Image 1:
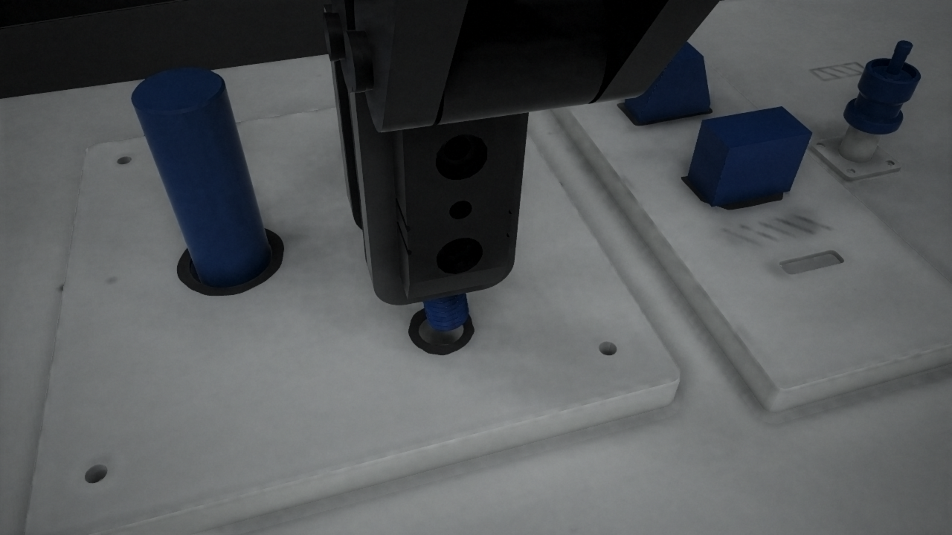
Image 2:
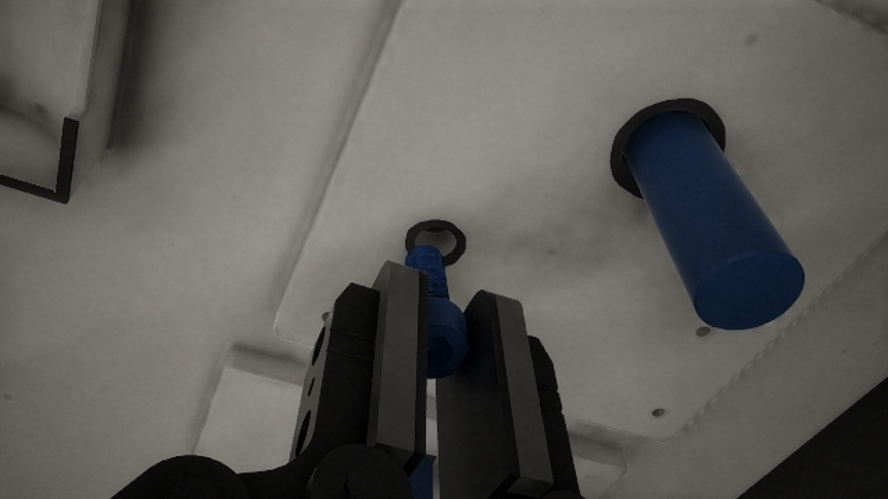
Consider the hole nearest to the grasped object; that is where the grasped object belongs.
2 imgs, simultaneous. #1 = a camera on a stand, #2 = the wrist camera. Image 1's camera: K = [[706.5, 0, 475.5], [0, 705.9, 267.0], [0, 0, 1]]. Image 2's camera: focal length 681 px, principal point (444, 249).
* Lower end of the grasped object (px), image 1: (448, 315)
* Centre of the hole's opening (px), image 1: (441, 328)
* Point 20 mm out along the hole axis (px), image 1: (437, 252)
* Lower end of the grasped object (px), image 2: (424, 261)
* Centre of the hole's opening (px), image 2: (435, 244)
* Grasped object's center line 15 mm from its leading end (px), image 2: (428, 306)
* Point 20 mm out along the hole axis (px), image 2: (437, 310)
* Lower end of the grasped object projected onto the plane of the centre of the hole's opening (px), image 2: (423, 244)
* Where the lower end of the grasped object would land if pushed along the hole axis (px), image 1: (448, 335)
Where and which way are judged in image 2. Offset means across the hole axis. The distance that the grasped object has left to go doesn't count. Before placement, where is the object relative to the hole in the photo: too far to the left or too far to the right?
It's too far to the left.
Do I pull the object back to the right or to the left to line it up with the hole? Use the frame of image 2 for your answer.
right
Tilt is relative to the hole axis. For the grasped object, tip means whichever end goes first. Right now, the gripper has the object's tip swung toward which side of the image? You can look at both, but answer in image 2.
Left
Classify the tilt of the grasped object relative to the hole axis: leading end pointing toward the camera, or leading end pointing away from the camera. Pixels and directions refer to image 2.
Away
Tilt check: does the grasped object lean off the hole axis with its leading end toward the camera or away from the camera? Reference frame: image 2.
Away
